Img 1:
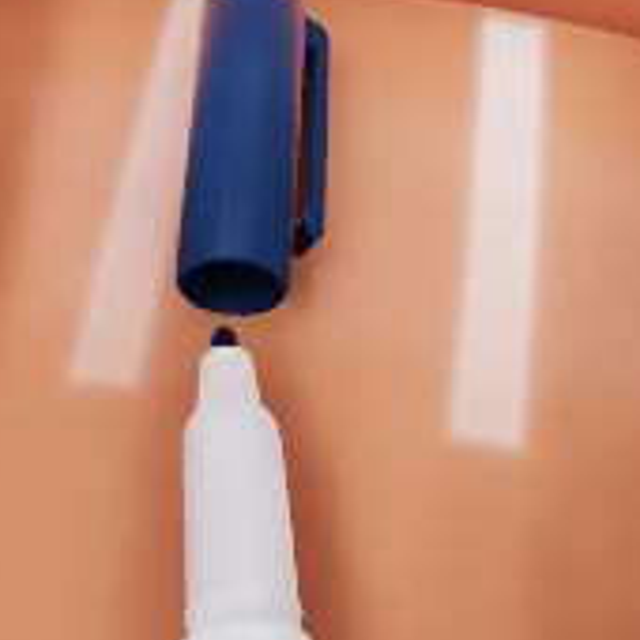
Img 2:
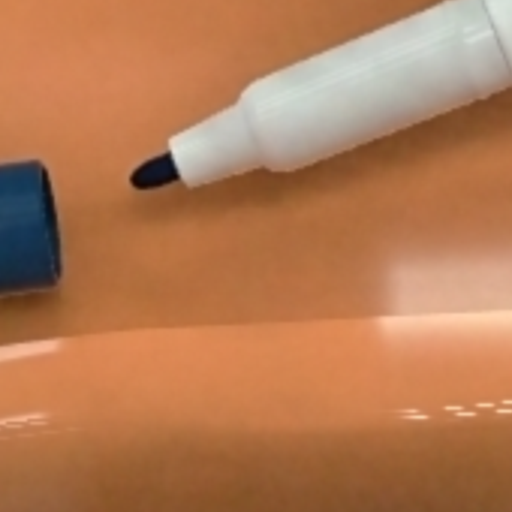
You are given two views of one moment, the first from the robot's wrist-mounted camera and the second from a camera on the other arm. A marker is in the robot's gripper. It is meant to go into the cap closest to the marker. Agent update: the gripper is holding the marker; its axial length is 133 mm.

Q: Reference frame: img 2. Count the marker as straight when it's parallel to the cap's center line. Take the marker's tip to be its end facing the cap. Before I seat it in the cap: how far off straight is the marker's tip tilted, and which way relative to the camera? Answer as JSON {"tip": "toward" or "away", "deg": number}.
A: {"tip": "away", "deg": 7}
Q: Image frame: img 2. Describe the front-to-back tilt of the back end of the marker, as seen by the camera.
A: Leaning toward the camera
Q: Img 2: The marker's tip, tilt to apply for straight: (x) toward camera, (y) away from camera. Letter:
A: x
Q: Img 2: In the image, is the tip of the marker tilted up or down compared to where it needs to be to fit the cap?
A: down
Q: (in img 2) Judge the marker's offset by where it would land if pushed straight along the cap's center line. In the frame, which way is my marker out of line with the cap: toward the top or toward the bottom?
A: top
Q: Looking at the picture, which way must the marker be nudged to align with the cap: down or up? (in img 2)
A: Down
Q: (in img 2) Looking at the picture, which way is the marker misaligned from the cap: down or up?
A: Up
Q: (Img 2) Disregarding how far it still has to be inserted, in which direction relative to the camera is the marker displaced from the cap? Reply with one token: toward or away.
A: toward
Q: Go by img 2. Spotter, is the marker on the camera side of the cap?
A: Yes
